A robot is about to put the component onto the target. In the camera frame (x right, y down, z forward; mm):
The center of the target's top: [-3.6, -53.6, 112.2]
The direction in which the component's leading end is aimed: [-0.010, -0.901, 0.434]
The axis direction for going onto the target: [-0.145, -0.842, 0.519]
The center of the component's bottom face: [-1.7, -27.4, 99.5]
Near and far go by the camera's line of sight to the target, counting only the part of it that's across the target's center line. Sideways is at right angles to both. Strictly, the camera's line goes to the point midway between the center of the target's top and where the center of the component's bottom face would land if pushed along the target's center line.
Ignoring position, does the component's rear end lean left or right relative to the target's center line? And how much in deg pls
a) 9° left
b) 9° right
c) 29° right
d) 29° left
a
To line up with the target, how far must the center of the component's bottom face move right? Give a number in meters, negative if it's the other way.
0.0027
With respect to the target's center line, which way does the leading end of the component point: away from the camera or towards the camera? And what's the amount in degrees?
5° towards
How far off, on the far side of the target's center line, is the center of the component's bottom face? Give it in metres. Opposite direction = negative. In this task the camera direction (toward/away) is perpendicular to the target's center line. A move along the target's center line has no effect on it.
0.0026
